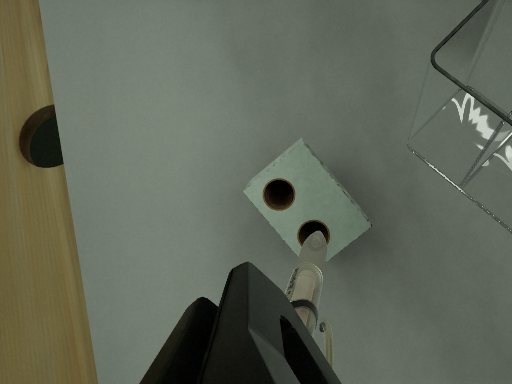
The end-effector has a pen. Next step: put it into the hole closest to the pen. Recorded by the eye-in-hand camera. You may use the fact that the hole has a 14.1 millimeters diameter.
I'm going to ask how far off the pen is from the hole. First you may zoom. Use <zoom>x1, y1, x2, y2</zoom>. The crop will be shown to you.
<zoom>270, 160, 370, 260</zoom>
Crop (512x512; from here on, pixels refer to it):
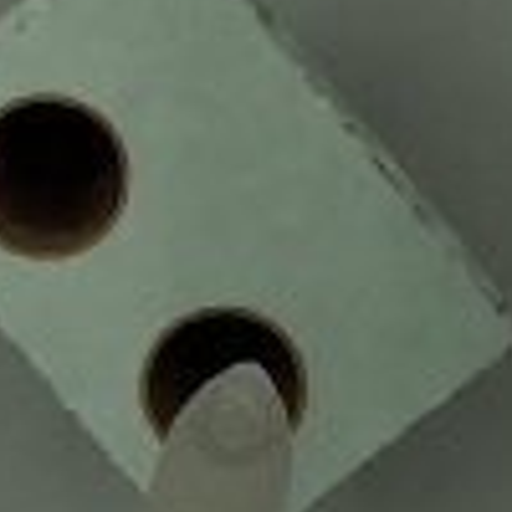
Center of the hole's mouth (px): [223, 388]
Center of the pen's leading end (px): [247, 381]
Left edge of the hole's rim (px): [147, 387]
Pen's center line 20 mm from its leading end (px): [231, 447]
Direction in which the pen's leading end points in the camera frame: [0.17, -0.18, 0.97]
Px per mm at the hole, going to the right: 10.7
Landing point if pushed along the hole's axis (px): [237, 315]
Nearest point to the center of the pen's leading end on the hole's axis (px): [232, 463]
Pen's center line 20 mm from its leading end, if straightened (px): [256, 437]
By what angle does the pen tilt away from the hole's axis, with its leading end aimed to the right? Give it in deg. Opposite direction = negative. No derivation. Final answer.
6
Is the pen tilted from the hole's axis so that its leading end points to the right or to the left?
Right
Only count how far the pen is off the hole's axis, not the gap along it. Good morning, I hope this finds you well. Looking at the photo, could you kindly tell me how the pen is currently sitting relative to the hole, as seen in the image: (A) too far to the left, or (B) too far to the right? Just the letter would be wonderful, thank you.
B
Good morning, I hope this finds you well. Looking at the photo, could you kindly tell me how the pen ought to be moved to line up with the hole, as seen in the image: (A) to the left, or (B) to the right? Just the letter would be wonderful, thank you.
A
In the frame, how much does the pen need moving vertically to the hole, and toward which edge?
7.0 mm, toward the bottom edge
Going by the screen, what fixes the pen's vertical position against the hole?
Bring it lower
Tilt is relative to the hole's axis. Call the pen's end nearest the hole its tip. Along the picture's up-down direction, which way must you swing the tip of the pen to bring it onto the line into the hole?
Downward
